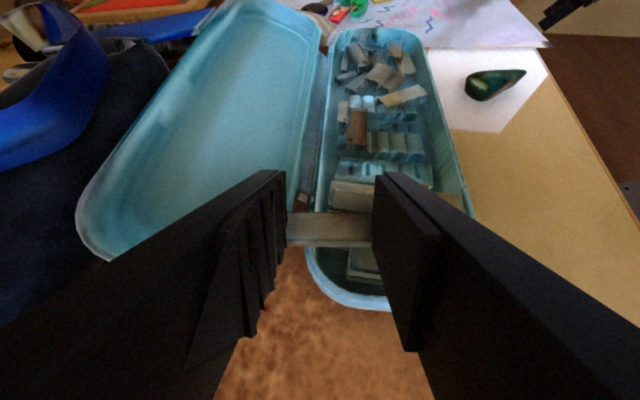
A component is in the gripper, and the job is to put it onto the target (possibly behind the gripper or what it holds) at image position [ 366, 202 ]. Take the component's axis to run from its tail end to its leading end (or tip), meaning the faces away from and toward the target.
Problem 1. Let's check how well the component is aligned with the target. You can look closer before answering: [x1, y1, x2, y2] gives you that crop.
[180, 60, 440, 320]
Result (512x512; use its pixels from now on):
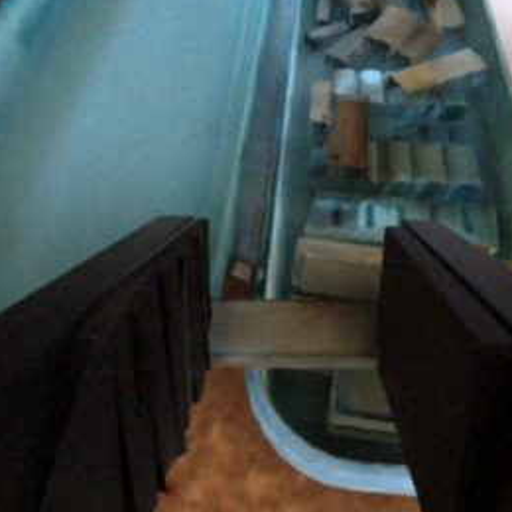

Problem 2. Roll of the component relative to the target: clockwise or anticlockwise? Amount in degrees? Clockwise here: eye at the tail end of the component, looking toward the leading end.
anticlockwise, 8.8°

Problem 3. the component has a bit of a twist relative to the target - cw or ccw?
ccw

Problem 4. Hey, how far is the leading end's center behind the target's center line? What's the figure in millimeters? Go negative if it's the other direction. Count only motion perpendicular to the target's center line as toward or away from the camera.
-21.0

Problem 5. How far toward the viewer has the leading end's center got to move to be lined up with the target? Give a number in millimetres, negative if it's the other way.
-21.0

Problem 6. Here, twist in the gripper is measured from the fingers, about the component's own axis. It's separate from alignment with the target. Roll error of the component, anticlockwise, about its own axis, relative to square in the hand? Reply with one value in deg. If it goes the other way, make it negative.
1.0

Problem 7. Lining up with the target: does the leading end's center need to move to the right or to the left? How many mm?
right, 13.5 mm

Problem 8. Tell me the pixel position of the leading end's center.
(293, 339)

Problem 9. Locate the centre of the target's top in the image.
(366, 281)

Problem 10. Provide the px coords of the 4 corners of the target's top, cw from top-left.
(300, 252), (438, 270), (438, 313), (293, 293)

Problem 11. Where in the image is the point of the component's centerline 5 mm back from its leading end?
(293, 329)

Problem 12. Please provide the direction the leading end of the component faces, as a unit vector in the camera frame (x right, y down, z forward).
[0.03, 0.51, 0.86]

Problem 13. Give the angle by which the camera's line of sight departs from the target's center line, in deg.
31.5°

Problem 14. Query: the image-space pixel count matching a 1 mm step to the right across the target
4.3

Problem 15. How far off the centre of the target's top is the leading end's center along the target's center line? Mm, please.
7.3 mm

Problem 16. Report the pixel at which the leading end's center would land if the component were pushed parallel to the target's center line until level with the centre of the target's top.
(293, 352)
